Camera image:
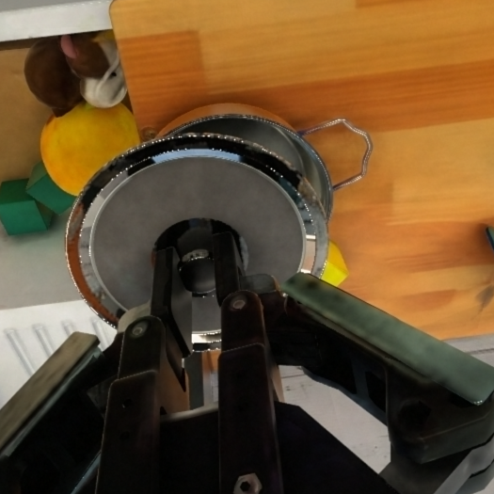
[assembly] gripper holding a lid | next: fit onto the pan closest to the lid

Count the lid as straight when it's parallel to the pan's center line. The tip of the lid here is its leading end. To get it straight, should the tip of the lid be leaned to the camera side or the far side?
Lean it 4° to the camera side.
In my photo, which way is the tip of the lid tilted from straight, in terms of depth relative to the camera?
Away from the camera
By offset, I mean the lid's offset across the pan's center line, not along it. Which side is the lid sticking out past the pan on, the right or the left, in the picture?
left
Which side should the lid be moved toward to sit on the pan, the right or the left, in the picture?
right
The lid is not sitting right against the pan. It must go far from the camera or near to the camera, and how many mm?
Far from the camera, by 14.2 mm.
